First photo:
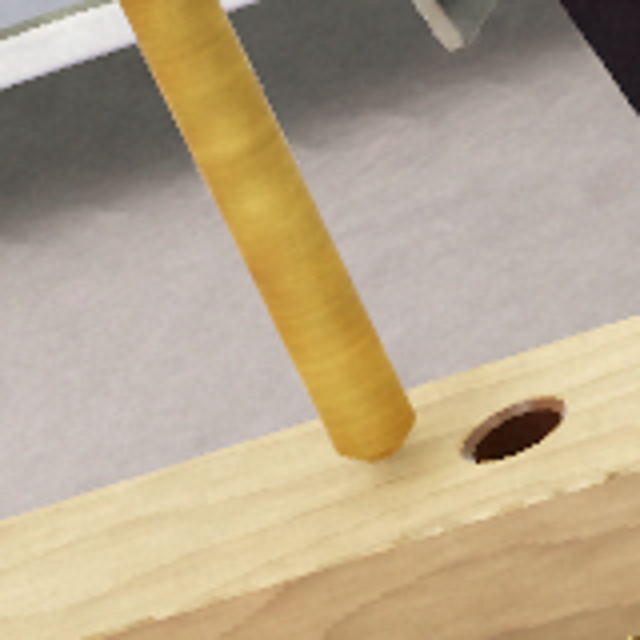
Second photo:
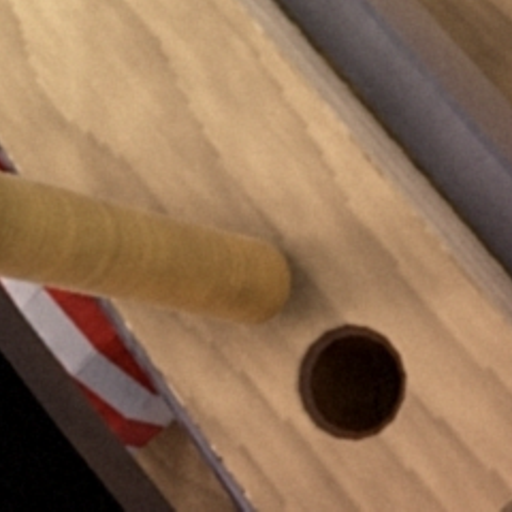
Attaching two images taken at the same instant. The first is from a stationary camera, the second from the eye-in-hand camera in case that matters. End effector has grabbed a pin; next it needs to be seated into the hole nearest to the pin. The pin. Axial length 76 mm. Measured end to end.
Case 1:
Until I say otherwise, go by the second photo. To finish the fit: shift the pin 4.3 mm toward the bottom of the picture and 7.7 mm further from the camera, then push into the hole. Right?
Not yet. That move goes the wrong way. Tilt the pin's rear end 3.4° toward the top of the picture, pivoting on its leading end. Move the pin 4.3 mm toward the bottom of the picture and 7.7 mm nearer to the camera. Then slide it straight in.
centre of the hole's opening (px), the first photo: [512, 428]
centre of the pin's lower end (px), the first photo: [383, 448]
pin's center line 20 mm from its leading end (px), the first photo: [266, 205]
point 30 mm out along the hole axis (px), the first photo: [326, 52]
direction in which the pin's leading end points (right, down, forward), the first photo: [0.41, 0.80, 0.45]
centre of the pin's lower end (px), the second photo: [259, 284]
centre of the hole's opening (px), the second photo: [350, 381]
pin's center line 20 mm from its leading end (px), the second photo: [115, 251]
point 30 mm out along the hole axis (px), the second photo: [136, 313]
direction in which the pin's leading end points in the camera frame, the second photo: [0.61, 0.24, 0.75]
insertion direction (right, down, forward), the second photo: [0.60, 0.29, 0.74]
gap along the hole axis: 1.7 mm
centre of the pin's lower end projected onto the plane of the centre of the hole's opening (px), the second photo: [270, 288]
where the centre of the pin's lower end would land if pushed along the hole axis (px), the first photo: [393, 469]
